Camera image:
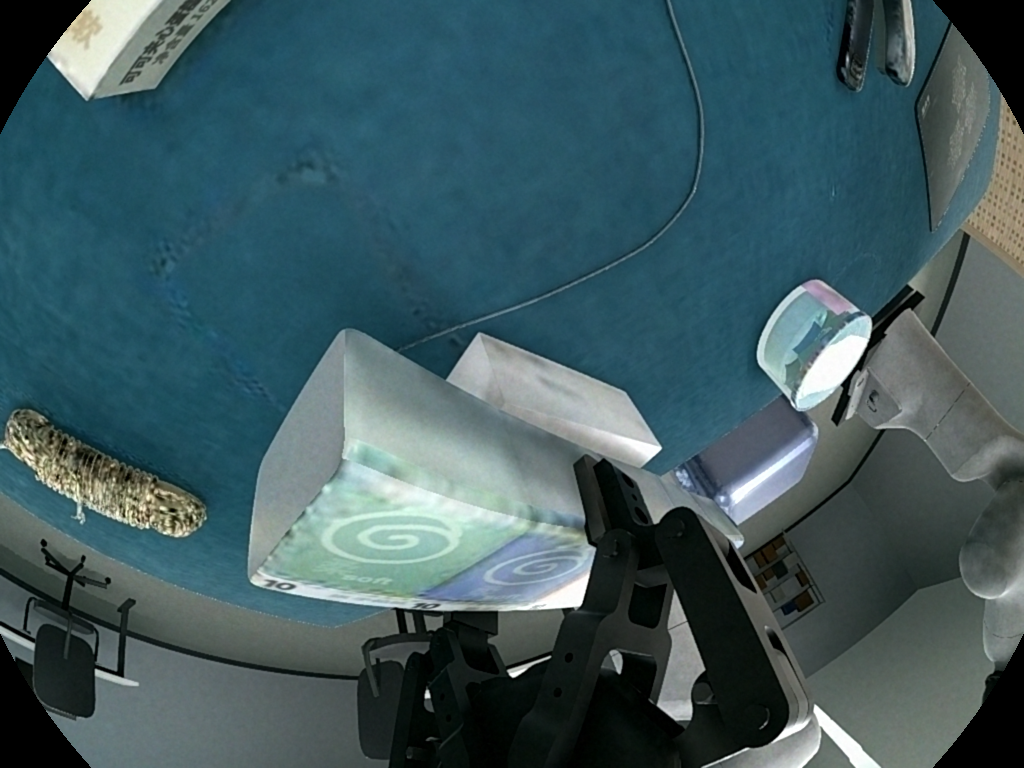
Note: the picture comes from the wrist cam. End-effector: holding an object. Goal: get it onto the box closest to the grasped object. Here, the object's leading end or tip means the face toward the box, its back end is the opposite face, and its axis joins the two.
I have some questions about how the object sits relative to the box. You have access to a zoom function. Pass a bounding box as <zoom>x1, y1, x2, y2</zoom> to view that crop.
<zoom>110, 80, 740, 710</zoom>
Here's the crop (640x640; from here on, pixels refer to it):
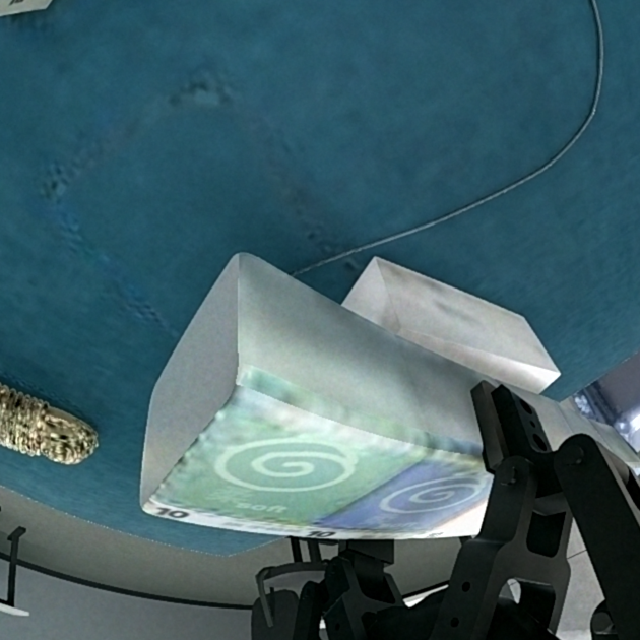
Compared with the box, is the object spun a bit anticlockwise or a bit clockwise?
clockwise
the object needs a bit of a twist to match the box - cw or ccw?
ccw
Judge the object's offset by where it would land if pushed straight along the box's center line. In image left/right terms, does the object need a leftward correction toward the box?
No
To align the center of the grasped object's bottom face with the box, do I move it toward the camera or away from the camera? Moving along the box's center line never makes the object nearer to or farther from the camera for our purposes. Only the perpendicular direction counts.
Away
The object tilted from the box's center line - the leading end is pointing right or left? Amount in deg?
0°
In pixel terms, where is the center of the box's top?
x=463, y=391
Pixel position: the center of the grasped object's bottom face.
x=469, y=424
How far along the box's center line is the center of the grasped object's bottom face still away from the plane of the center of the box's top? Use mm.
27 mm
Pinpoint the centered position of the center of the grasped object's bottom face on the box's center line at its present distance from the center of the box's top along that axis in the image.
x=481, y=431
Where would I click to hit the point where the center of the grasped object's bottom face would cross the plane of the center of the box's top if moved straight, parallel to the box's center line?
x=451, y=383
